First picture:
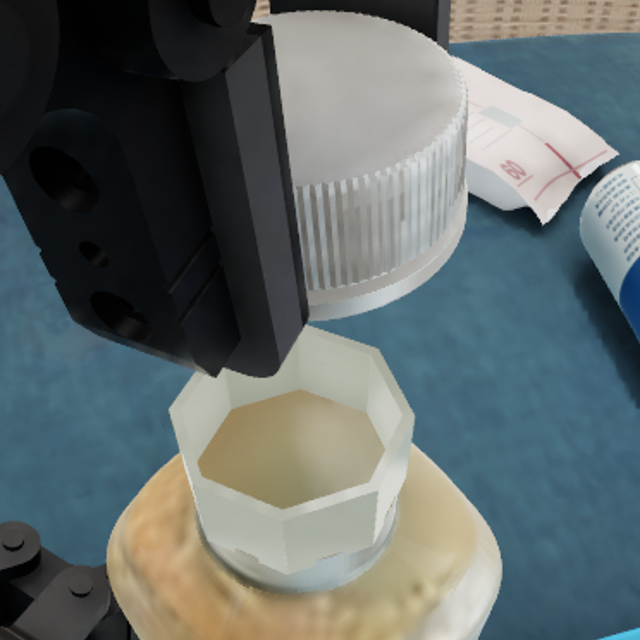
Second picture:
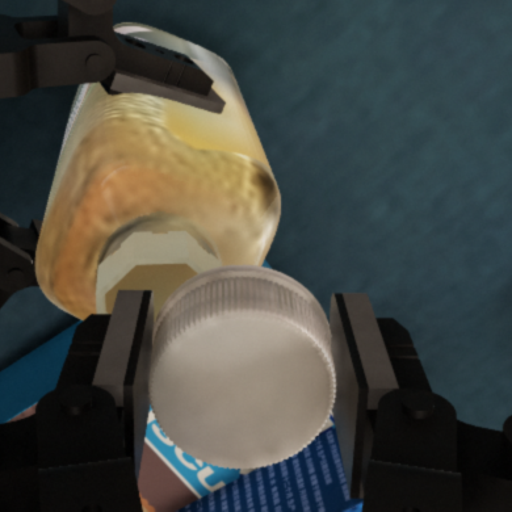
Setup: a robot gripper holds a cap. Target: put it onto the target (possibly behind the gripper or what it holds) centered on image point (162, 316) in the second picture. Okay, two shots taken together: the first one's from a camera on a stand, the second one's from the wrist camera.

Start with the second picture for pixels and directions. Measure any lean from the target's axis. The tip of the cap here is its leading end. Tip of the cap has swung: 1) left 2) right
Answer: 2

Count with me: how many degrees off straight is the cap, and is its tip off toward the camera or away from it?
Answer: 1.7 degrees, away from the camera.

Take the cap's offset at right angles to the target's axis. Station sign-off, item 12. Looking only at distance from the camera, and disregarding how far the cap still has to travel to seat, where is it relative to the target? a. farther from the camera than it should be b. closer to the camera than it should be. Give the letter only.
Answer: b

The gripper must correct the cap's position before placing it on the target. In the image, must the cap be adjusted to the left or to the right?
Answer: To the left
